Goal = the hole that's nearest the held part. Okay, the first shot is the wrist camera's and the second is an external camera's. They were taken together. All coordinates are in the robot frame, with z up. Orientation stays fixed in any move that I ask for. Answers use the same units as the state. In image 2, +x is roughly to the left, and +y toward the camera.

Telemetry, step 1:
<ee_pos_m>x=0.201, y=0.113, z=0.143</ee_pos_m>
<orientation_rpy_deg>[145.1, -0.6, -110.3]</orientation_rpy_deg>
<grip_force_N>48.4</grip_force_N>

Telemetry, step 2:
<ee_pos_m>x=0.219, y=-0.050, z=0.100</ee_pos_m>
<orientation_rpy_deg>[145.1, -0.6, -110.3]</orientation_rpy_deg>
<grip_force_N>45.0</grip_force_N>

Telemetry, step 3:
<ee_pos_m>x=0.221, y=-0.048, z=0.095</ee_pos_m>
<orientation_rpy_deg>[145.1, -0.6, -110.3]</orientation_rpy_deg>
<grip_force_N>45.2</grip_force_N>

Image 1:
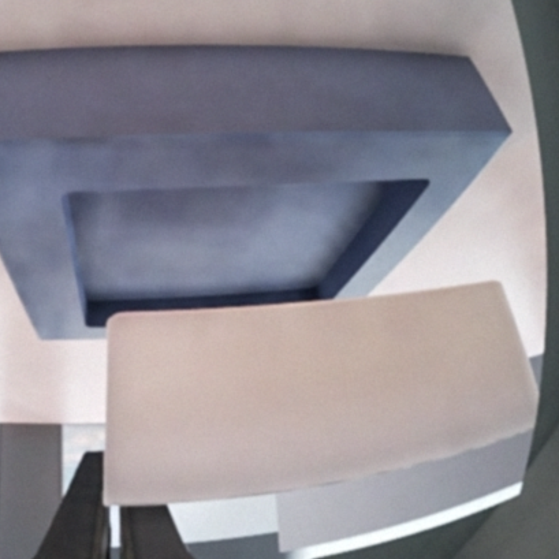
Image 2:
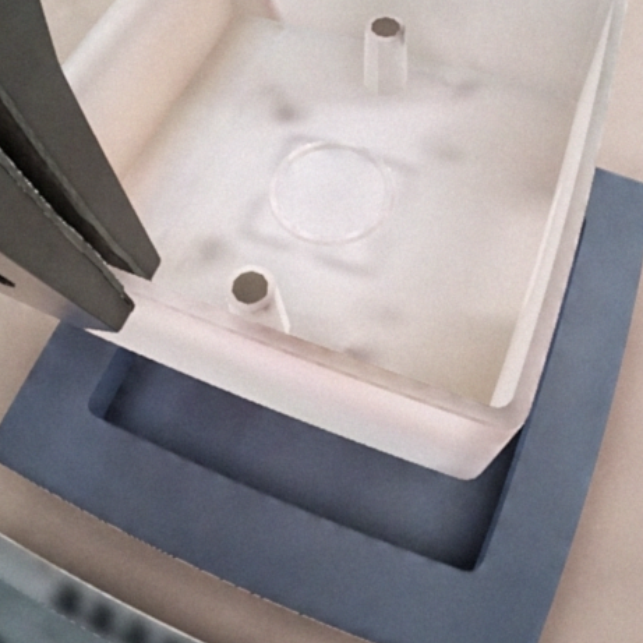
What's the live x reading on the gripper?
0.221 m
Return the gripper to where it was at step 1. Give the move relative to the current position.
x=-0.020, y=0.161, z=0.048
